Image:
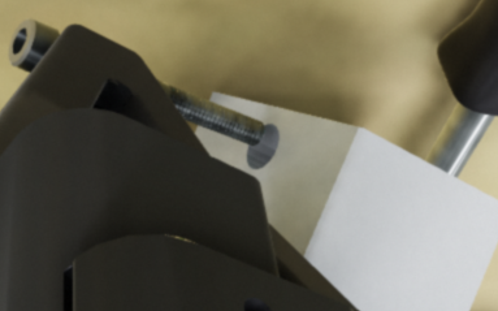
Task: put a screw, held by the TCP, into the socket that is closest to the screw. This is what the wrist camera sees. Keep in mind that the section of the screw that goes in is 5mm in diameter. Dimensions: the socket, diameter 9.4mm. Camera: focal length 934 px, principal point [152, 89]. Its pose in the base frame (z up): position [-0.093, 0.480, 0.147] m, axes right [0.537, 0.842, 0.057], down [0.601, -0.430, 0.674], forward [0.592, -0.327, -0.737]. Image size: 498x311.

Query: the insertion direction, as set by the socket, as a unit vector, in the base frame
[0.93, 0.37, 0.00]
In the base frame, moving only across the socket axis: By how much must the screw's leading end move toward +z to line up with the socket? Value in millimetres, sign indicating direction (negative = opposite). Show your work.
Move toward the bottom of the picture ≈ 1.7 mm, along [0.30, -0.76, 0.58]
Move away from the viewer ≈ -1.6 mm, along [0.21, -0.54, -0.82]
z: 1.7 × 0.58 + -1.6 × -0.82 = 2.3 mm
Answer: 2.3
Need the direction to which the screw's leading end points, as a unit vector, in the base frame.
[0.92, 0.37, -0.12]
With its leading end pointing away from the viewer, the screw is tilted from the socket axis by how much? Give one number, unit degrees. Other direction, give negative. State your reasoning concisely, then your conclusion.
Leading end at [257, 133]
50 mm back along its center line: [28, 44]
If it were straight, that would be at [29, 20]
The difference has a component of 8.5 px toward the viewer
At about 1.8 px/mm, that's 8.5 / 1.8 = 4.7 mm
Its back end leans asin(4.7 / 50) = 5° that way, so its leading end points away from the viewer
Answer: 5
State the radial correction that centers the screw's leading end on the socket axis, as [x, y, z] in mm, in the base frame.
[0.2, -0.5, 2.3]
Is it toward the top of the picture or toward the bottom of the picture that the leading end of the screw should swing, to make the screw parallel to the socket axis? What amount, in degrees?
Down, 4 degrees
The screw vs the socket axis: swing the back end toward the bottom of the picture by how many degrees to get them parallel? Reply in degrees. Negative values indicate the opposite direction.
-4
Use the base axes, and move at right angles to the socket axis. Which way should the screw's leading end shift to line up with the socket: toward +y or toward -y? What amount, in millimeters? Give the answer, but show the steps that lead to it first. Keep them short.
Move toward the bottom of the picture ≈ 1.7 mm, along [0.30, -0.76, 0.58]
Move away from the viewer ≈ -1.6 mm, along [0.21, -0.54, -0.82]
y: 1.7 × -0.76 + -1.6 × -0.54 = -0.4 mm
Answer: -y, 0.4 mm
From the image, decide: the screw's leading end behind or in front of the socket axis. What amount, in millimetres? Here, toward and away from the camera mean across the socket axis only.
Behind, 1.6 mm
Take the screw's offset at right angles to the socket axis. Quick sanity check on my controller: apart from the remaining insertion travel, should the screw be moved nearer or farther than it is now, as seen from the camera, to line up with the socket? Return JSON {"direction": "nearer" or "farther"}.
{"direction": "nearer"}
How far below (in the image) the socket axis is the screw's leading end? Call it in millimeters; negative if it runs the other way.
-1.7
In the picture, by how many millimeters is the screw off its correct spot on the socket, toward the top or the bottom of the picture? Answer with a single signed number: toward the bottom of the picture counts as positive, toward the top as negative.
-1.7 mm
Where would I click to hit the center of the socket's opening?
[262, 146]
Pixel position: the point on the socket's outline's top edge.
[273, 124]
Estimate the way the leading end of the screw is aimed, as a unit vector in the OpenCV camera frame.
[0.80, 0.31, 0.51]
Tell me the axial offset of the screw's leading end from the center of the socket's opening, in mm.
1.3 mm
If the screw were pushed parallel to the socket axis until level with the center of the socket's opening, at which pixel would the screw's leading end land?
[262, 136]
